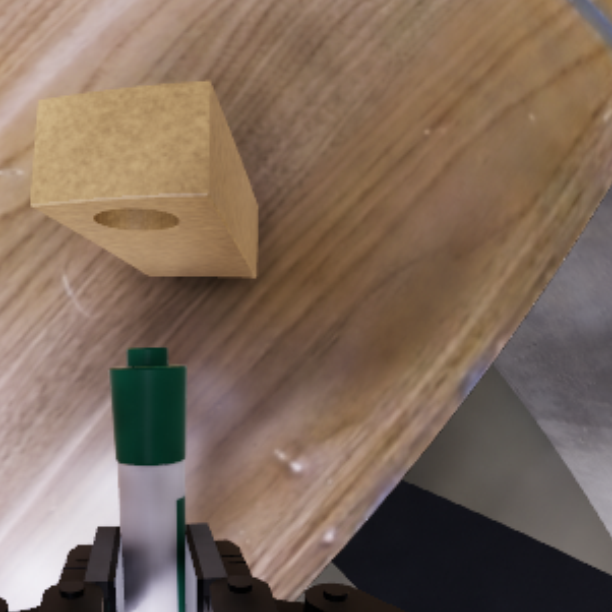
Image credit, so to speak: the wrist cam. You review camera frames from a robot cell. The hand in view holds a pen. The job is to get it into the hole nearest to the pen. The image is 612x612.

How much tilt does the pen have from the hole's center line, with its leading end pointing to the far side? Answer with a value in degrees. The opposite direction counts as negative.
-3

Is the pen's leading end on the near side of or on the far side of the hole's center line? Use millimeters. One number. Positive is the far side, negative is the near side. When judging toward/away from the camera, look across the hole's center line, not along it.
0.1

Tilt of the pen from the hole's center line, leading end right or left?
left

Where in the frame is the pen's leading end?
(147, 347)

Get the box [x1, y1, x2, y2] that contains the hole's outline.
[93, 208, 180, 230]

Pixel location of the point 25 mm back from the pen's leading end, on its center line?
(150, 450)

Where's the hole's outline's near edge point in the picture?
(136, 208)

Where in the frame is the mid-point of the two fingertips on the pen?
(153, 569)

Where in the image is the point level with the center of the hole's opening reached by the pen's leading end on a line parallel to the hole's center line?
(151, 220)

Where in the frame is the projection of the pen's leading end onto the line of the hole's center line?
(131, 347)
